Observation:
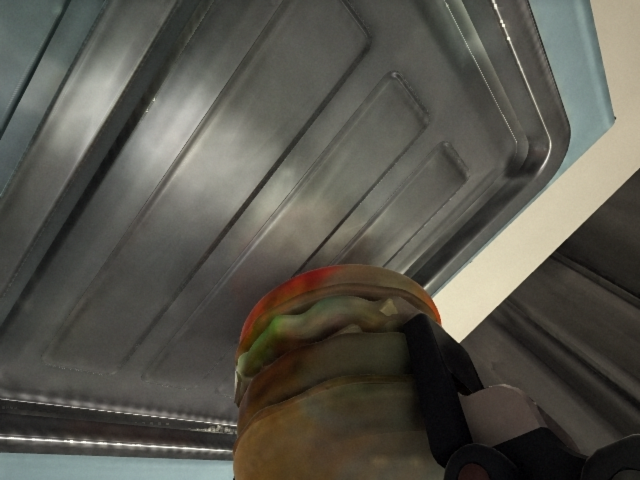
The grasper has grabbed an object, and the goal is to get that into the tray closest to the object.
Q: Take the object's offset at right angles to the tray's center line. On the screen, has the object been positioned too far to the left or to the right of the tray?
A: It has been positioned too far to the right.
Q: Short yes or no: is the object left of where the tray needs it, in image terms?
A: No
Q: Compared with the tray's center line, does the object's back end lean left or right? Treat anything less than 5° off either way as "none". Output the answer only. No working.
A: left
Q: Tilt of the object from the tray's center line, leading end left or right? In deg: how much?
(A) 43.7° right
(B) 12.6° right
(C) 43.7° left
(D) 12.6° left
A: B
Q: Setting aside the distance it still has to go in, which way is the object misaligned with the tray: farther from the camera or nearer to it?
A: Farther
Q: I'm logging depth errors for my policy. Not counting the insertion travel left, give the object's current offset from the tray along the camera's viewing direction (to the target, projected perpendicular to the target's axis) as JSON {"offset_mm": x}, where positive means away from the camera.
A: {"offset_mm": 31.6}
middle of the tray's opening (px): (279, 276)
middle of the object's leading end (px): (339, 332)
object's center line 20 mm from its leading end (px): (348, 379)
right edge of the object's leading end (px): (429, 308)
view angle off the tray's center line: 40.0°
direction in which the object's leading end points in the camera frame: [-0.11, -0.57, 0.81]
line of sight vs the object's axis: 53.5°
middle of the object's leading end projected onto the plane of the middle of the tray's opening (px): (330, 315)
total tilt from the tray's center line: 12.6°
